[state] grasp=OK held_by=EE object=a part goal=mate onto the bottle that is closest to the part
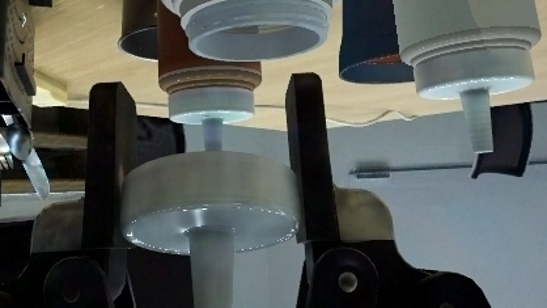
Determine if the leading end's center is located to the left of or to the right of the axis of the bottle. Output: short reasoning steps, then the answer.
Leading end at (210, 186), bottle at (257, 44)
Gap along the axis ≈ 33.5 mm
Pushed straight on, it lands at (204, 46)
Its miss has a component of 52.9 px left
Scale that way ≈ 4.07 px/mm
Offset = 52.9 / 4.07 = 13.0 mm
=> left
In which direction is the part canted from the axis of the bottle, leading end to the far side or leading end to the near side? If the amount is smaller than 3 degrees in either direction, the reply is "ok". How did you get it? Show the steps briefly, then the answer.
If it were straight, the part would be seen about 90° from end-on
It's seen about 69° from end-on
Its tail end leans 90 - 69 = 21° to the near side, so its leading end points to the far side
=> far side
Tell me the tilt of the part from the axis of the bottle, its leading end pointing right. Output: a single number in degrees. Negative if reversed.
0
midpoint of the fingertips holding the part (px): (207, 82)
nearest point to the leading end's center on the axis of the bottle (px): (266, 184)
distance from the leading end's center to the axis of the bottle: 13.0 mm
